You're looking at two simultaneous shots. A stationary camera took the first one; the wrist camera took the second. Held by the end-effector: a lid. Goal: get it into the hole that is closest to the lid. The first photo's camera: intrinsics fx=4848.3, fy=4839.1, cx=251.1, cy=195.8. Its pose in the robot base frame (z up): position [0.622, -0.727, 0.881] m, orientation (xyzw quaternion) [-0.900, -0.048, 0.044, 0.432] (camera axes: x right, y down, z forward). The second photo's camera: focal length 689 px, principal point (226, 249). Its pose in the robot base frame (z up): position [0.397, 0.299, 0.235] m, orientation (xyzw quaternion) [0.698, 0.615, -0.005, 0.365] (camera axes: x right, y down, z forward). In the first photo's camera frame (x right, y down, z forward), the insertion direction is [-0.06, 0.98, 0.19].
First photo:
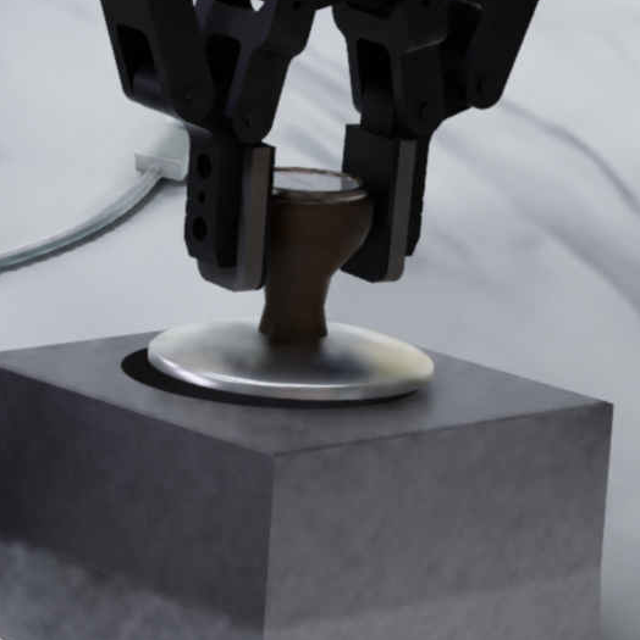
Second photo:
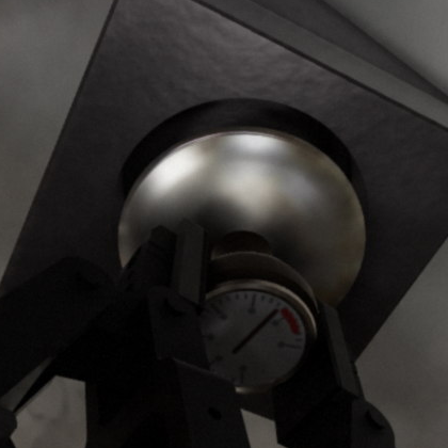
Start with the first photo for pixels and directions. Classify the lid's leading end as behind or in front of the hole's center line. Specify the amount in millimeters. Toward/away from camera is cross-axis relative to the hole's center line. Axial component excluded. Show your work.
The first photo: leading end at (290, 365), hole at (270, 373)
The second photo: leading end at (241, 243), hole at (239, 223)
Let g be the gap along the axis, d the offset away from the first photo's camera, and s the offset to the right in the first photo
s ≈ 4.8 mm
In the first photo it looks 2.4 mm out along the axis: 0.98 g + 0.22 d = 2.4
In the second photo it looks 0.2 mm across the axis (right is positive): 0.96 d + 0.28 s = 0.2
Solving: g = 2.7 mm, d = -1.2 mm
Final answer: in front, 1.2 mm

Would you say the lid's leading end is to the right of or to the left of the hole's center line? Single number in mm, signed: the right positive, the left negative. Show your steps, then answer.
Leading end at (290, 365), hole at (270, 373)
Gap along the axis ≈ 2.8 mm
Pushed straight in, it lands at (289, 375)
Its miss has a component of 19.1 px to the right
Scale that way ≈ 3.94 px/mm
Offset = 19.1 / 3.94 = 4.8 mm
Final answer: +4.8

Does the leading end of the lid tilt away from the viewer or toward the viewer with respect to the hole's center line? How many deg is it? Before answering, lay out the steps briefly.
If it were straight, the lid would be seen about 77° from end-on
It's seen about 77° from end-on
Its back end leans 77 - 77 = 0°
Final answer: 0°
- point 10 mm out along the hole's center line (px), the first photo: (273, 335)
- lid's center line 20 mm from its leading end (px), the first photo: (295, 288)
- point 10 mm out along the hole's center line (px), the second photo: (240, 240)
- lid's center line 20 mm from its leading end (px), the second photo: (243, 278)
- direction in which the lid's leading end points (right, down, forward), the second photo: [0.00, -0.49, 0.87]
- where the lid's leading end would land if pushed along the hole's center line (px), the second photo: (241, 238)

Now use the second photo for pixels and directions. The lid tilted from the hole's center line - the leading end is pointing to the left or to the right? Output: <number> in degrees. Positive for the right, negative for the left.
0

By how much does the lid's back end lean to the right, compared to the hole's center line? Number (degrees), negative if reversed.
0
